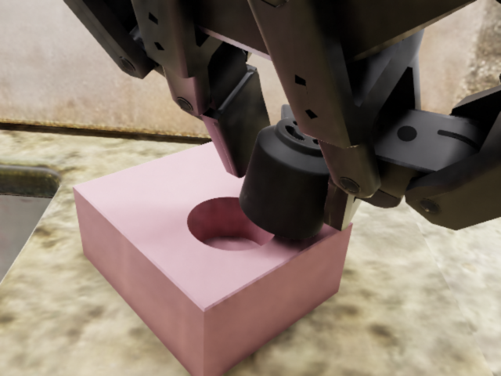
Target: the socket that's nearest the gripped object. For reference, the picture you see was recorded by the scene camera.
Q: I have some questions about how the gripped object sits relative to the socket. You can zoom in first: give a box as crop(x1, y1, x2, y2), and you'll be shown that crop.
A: crop(130, 20, 420, 310)
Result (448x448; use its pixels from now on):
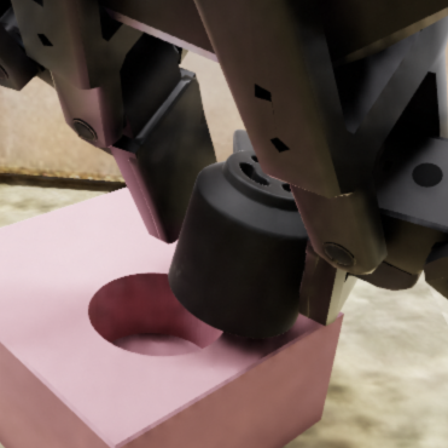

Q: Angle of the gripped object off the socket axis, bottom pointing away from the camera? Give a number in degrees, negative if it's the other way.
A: 1.0

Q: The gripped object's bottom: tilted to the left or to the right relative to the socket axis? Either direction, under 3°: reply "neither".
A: left

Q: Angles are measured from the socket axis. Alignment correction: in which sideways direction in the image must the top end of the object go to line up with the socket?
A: Left

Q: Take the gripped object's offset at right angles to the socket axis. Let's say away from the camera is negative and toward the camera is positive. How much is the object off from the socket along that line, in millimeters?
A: -2.8 mm

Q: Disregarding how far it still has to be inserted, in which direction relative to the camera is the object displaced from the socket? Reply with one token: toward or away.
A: away

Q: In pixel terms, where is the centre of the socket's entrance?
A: [158, 310]

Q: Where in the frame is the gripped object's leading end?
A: [232, 292]

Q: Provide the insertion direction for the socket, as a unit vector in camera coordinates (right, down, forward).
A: [-0.06, 0.85, 0.52]

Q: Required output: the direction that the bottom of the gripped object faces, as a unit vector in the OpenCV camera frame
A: [-0.25, 0.81, 0.53]

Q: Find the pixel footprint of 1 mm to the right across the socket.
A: 4.4

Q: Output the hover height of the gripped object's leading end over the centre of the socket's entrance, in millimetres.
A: 4.7 mm

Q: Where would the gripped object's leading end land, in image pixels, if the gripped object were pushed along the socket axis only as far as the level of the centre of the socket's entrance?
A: [230, 309]
